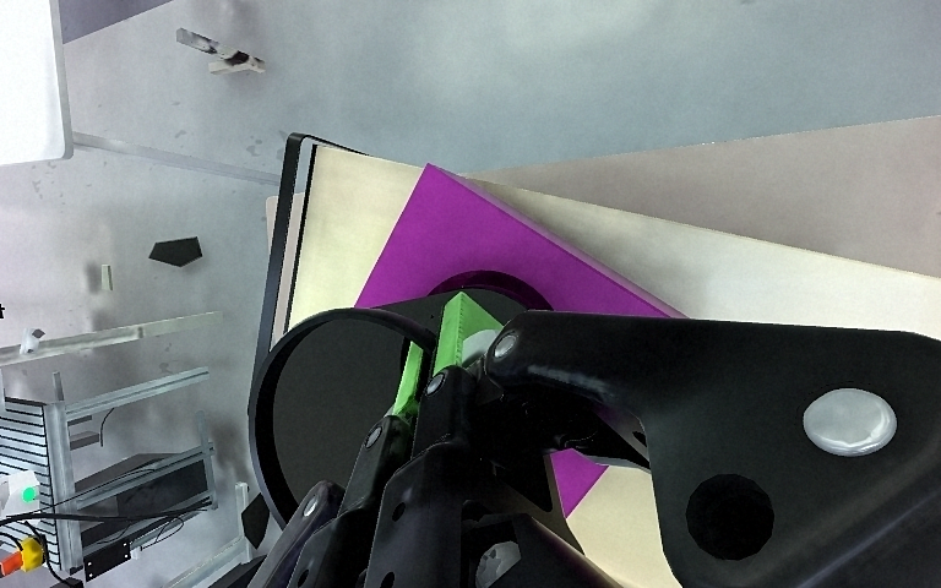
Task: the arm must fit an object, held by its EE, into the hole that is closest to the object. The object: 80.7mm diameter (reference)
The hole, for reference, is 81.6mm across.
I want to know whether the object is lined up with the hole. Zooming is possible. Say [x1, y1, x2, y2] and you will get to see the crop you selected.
[230, 168, 650, 588]
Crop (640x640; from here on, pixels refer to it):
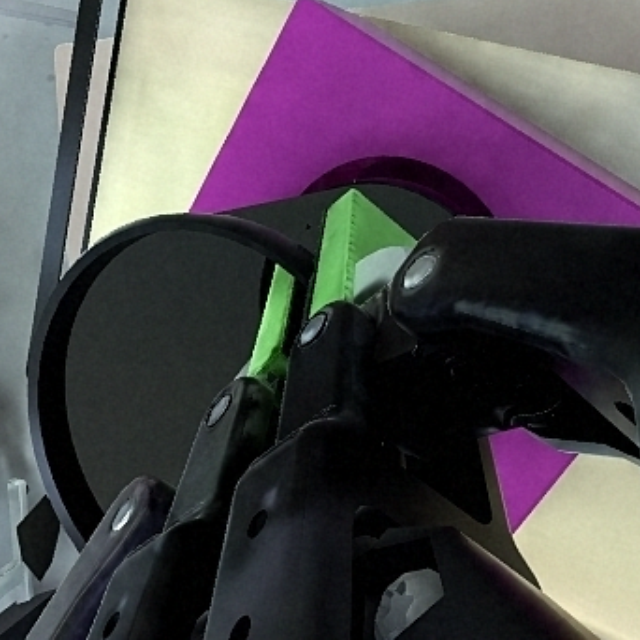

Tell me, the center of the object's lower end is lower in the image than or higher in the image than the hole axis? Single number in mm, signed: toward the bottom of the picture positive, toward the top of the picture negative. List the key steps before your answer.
Leading end at (384, 306), hole at (386, 286)
Gap along the axis ≈ 1.1 mm
Pushed straight in, it lands at (385, 305)
Its miss has a component of 19.3 px toward the bottom of the picture
Scale that way ≈ 3.14 px/mm
Offset = 19.3 / 3.14 = 6.1 mm
Answer: 6.1

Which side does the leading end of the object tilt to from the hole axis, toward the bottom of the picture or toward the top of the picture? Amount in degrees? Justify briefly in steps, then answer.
Leading end at (384, 306)
50 mm back along its center line: (311, 355)
If it were straight, that would be at (310, 355)
The difference has a component of 0.4 px toward the top of the picture
At about 4.0 px/mm, that's 0.4 / 4.0 = 0.1 mm
Its tail end leans asin(0.1 / 50) = 0° that way
Answer: 0 degrees
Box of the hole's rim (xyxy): [272, 155, 518, 413]
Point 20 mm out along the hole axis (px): (361, 301)
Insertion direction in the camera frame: [0.38, -0.08, 0.92]
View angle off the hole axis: 24 degrees
